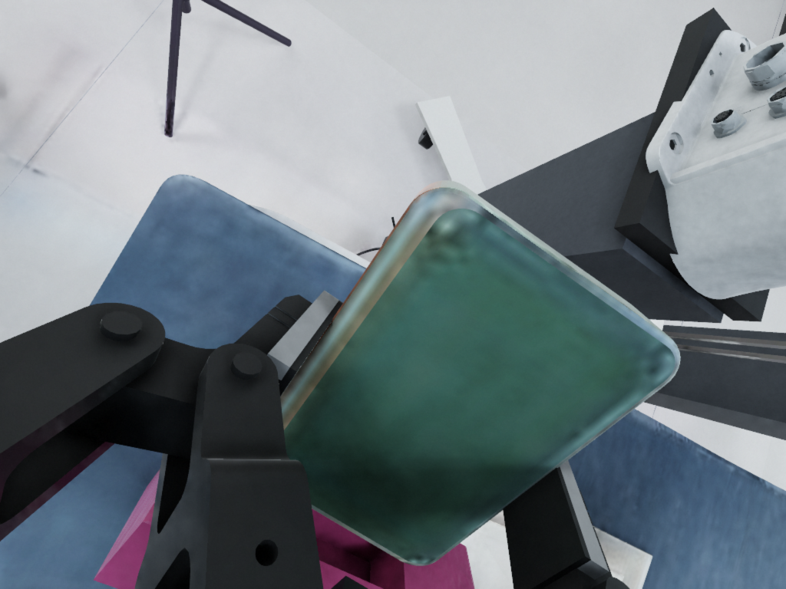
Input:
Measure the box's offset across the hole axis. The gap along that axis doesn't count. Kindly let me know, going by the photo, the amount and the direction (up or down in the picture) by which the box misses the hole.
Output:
Up, 6.5 mm
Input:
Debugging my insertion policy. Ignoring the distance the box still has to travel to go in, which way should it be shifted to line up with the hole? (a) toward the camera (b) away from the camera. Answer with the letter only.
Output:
b
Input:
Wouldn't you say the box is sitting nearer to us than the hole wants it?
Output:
Yes
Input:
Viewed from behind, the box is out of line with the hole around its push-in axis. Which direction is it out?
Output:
Clockwise
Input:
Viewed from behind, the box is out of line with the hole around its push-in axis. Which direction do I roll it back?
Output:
Counterclockwise
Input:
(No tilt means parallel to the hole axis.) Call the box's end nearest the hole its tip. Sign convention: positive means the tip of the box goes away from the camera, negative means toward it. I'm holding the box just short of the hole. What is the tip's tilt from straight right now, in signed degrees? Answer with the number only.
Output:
7
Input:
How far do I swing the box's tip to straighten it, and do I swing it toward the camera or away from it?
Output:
7°, toward the camera
